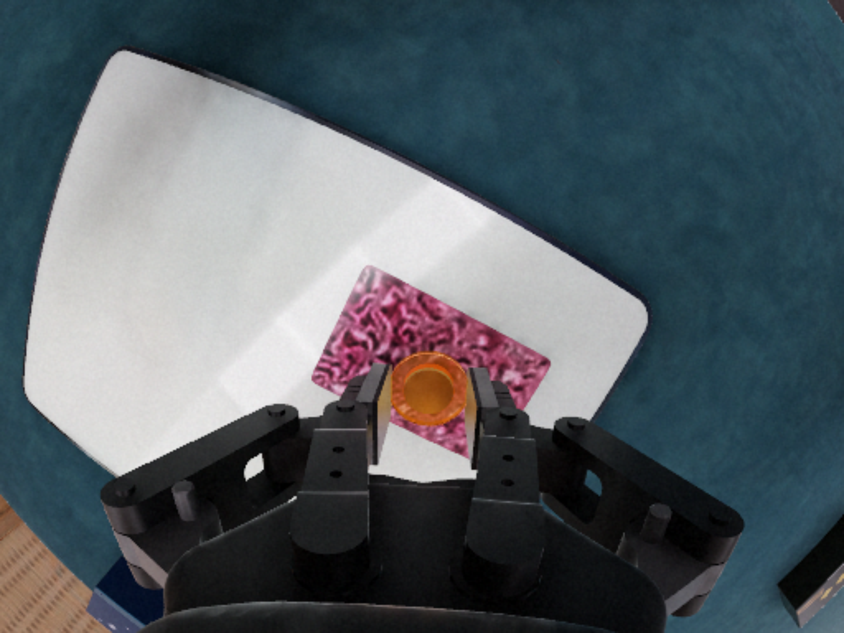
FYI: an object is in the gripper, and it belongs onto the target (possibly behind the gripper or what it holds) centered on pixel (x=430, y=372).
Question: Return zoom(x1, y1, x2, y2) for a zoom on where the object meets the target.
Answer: zoom(260, 100, 670, 510)
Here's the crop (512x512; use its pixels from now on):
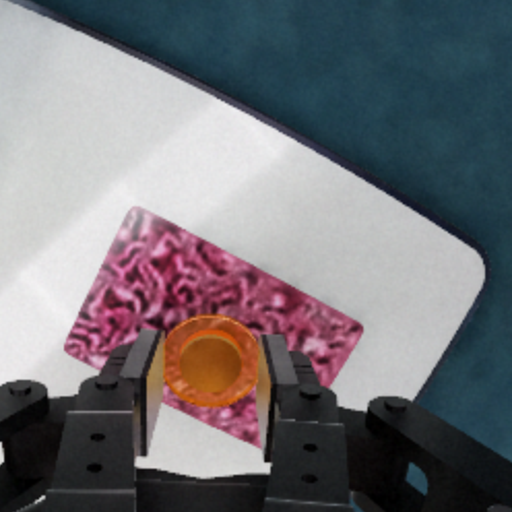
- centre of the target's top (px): (212, 340)
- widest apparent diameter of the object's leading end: 98 px
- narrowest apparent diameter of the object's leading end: 88 px
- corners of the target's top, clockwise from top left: (132, 201), (368, 326), (282, 459), (60, 350)
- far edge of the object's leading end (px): (209, 400)
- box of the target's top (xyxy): [60, 201, 368, 459]
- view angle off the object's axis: 26°
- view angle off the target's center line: 19°
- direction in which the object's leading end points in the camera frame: [0.04, -0.28, 0.96]
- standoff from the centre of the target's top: 17.2 mm
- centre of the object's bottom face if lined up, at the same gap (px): (212, 359)
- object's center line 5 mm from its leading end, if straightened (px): (210, 364)
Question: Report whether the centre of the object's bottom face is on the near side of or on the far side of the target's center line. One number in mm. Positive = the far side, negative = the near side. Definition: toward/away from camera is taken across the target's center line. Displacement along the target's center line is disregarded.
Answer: -0.4
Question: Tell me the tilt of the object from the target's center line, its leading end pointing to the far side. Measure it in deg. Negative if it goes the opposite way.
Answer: -5
